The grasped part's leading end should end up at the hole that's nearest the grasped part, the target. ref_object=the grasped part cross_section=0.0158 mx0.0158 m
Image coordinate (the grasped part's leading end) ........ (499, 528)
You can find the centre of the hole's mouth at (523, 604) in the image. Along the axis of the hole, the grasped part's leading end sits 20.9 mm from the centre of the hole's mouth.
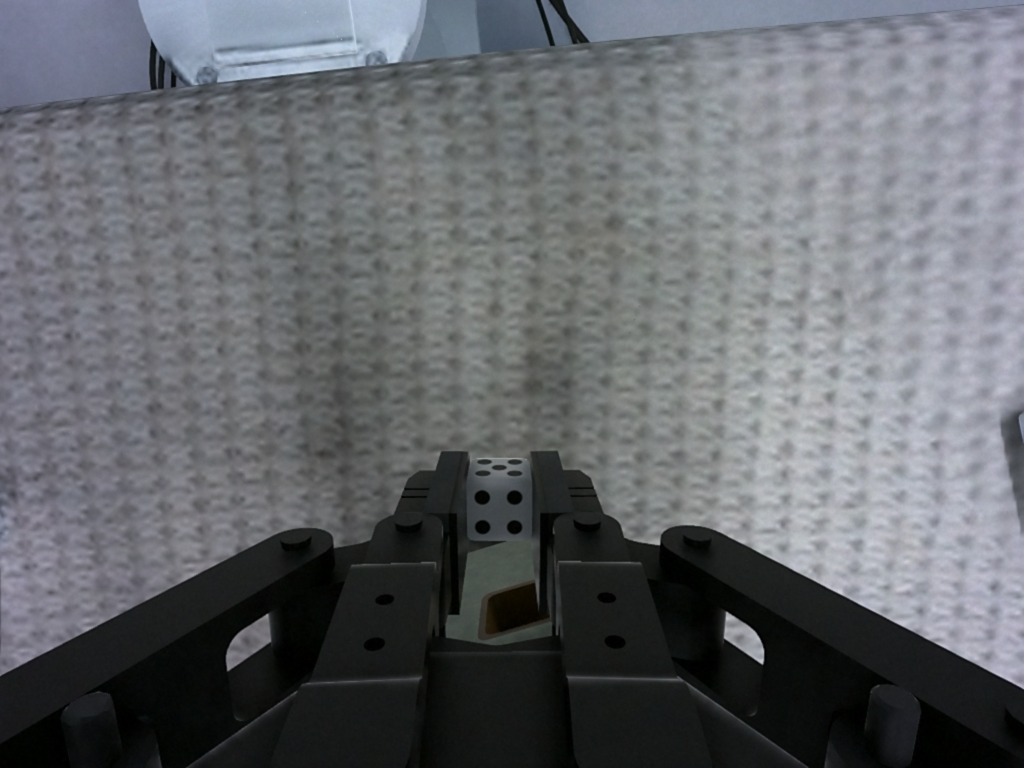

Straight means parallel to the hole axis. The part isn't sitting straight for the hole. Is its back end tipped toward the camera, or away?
Toward

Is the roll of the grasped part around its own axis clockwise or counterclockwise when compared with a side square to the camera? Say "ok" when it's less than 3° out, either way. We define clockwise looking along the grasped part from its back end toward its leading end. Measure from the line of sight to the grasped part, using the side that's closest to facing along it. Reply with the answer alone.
ok

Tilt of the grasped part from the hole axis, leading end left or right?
left

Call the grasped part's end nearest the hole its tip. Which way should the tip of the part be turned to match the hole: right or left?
Right

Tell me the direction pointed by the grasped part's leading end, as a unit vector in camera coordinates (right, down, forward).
[0.00, 0.97, 0.24]

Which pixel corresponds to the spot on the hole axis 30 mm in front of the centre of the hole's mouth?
(486, 494)

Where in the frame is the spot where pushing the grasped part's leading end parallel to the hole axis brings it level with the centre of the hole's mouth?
(525, 604)

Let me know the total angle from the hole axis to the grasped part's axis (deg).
18°
